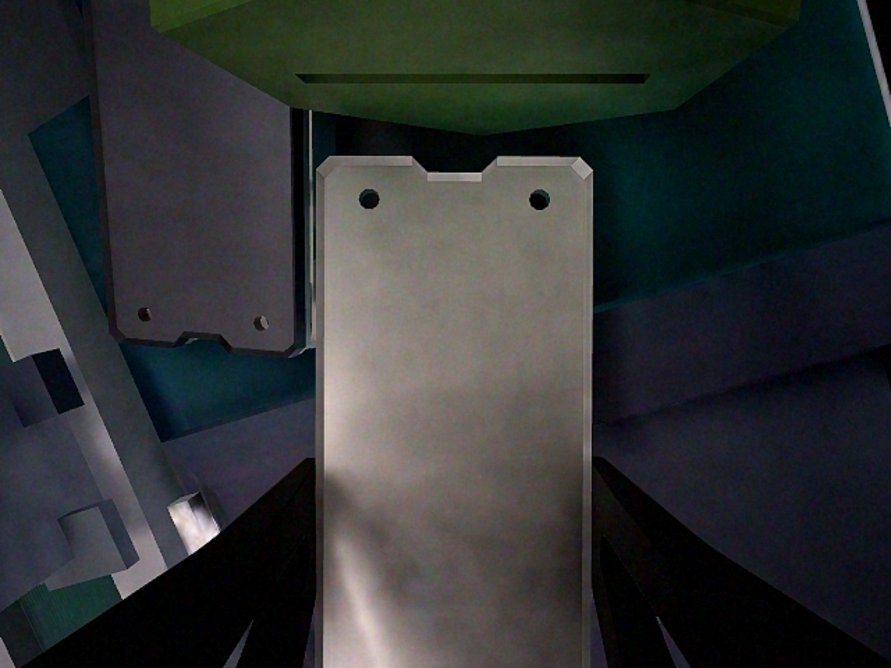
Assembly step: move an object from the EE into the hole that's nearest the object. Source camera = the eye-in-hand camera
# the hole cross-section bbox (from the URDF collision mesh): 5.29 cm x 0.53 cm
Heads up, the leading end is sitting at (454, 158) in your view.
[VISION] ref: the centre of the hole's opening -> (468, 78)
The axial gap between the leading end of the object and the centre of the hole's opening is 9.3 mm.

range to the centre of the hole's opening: 9.2 cm
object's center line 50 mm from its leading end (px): (453, 421)
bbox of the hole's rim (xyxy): [292, 74, 653, 83]
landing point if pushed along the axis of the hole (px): (456, 106)

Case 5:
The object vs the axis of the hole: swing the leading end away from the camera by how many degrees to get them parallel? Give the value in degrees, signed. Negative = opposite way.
-11

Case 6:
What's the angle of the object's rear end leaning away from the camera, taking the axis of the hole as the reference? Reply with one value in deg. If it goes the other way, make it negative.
-11

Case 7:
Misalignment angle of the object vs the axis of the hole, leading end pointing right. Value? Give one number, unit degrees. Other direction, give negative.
-2
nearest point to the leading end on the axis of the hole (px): (466, 143)

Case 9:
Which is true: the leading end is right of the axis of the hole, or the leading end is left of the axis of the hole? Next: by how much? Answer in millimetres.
left, 1.9 mm

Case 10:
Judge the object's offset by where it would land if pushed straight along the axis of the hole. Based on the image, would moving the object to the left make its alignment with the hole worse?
Yes

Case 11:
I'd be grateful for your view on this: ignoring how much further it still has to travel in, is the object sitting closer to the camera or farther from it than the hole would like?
farther
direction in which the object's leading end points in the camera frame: [0.00, -1.00, -0.01]

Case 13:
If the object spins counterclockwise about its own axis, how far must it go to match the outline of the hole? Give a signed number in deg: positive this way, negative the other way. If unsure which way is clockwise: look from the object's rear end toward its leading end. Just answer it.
6
